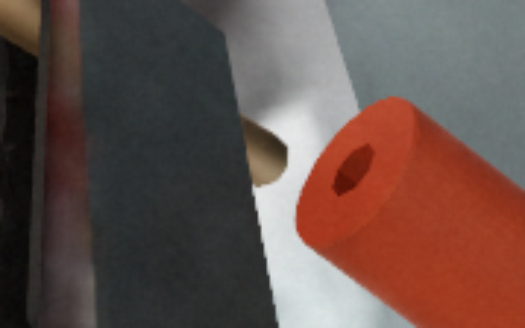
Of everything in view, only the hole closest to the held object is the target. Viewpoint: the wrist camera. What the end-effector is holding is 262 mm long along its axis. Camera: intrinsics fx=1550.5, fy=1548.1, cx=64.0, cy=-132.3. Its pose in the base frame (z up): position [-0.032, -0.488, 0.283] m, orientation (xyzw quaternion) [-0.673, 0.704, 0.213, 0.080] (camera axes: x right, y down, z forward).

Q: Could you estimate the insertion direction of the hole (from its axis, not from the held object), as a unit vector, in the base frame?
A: [-0.68, -0.64, -0.35]
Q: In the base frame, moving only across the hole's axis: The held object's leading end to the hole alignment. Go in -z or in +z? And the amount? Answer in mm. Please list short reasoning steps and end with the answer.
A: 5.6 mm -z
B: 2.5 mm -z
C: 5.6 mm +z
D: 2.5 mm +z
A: Move down in the image ≈ -5.5 mm, along [-0.72, 0.53, 0.44]
Move away from the camera ≈ 3.9 mm, along [-0.10, 0.56, -0.82]
z: -5.5 × 0.44 + 3.9 × -0.82 = -5.6 mm
Answer: A
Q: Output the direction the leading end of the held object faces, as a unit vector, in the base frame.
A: [-0.63, -0.48, -0.61]
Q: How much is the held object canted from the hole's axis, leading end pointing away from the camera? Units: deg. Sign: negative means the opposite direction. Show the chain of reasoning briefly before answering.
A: If it were straight, the held object would be seen about 68° from end-on
It's seen about 50° from end-on
Its tail end leans 68 - 50 = 18° towards the camera, so its leading end points away from the camera
Answer: 18
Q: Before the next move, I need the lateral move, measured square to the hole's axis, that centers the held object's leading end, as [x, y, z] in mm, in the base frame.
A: [3.6, -0.7, -5.6]
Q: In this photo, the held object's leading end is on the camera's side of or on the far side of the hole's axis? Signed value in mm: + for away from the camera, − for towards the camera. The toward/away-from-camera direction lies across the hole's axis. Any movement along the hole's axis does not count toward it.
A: -3.9
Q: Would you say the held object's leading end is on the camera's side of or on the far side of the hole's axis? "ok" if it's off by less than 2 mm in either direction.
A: Camera's side
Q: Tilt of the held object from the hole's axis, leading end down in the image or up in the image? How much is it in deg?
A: Up, 4°
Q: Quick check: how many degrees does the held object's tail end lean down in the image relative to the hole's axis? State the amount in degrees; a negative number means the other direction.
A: 4
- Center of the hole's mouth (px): [353, 169]
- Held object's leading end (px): [274, 165]
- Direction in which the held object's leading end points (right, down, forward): [0.74, 0.50, 0.46]
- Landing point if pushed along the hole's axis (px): [337, 213]
